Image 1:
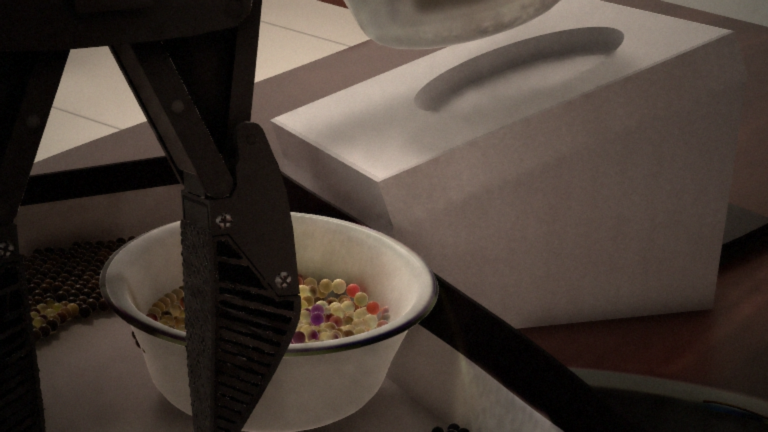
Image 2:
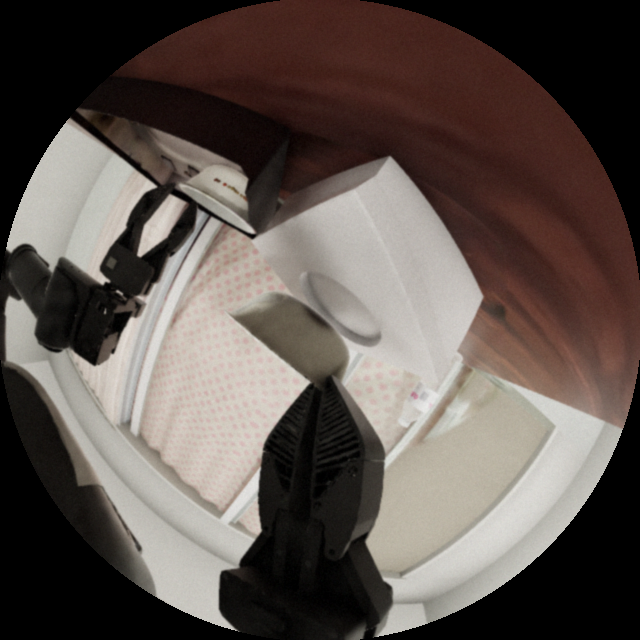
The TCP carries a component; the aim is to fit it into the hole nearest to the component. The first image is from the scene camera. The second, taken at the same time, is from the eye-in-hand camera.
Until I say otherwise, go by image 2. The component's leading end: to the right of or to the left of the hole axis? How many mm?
Left, 10.6 mm
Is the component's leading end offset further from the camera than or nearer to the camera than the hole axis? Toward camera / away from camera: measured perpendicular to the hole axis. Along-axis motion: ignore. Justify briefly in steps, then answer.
Image 2: leading end at [313, 319], hole at [337, 312]
Image 1: leading end at [473, 29], hole at [517, 67]
Let g be the gap along the axis, d the offset away from image 2's camera, and s the offset to the right in image 2
s ≈ -10.6 mm
In image 2 it looks 17.1 mm out along the axis: 0.93 g + 0.37 d + 0.01 s = 17.1
In image 1 it looks -11.9 mm across the axis (right is positive): 0.76 d + 0.66 s = -11.9
Solving: g = 21.1 mm, d = -6.5 mm
=> Nearer
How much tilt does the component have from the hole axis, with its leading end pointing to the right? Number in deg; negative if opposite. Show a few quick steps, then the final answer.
Leading end at [313, 319]
30 mm back along its center line: [289, 349]
If it were straight, that would be at [287, 347]
The difference has a component of 2.7 px to the right
At about 1.32 px/mm, that's 2.7 / 1.32 = 2.0 mm
Its back end leans asin(2.0 / 30) = 4° that way, so its leading end points to the left
=> -4
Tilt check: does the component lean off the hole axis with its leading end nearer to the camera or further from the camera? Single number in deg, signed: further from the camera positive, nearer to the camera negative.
-2
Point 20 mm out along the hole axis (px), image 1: [502, 21]
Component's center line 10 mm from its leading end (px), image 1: [467, 5]
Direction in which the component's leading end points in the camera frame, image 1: [0.25, 0.93, 0.26]
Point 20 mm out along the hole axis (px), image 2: [322, 329]
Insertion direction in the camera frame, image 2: [0.65, -0.70, 0.29]
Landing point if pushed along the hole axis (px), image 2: [330, 301]
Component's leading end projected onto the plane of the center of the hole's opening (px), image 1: [489, 79]
